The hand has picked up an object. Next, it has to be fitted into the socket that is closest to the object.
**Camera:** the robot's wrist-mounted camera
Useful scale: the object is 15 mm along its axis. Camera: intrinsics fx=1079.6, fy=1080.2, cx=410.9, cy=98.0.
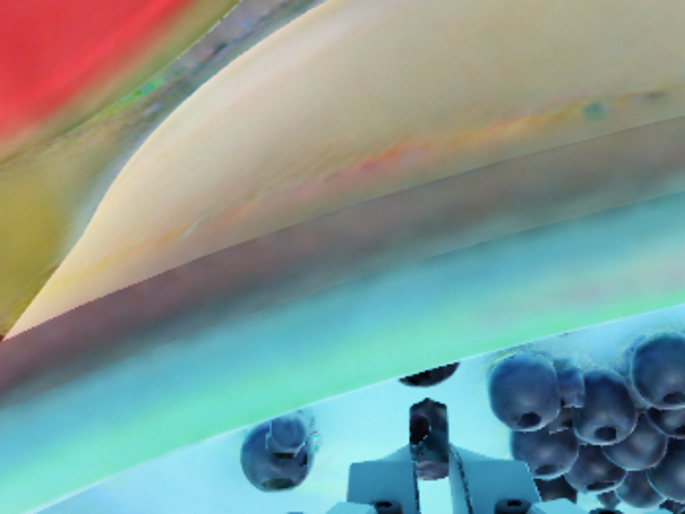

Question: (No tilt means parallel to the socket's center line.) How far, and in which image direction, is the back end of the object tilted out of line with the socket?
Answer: 5° to the left
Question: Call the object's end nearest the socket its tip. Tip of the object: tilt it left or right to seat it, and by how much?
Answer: Left by 5°
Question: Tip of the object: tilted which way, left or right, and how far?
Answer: 5° to the right
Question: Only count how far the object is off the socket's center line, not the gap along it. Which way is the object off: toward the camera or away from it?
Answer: Away from the camera, 5.2 mm.
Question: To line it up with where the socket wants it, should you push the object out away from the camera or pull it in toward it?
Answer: Pull in
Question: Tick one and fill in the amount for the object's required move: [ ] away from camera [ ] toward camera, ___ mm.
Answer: Toward camera, 5.2 mm
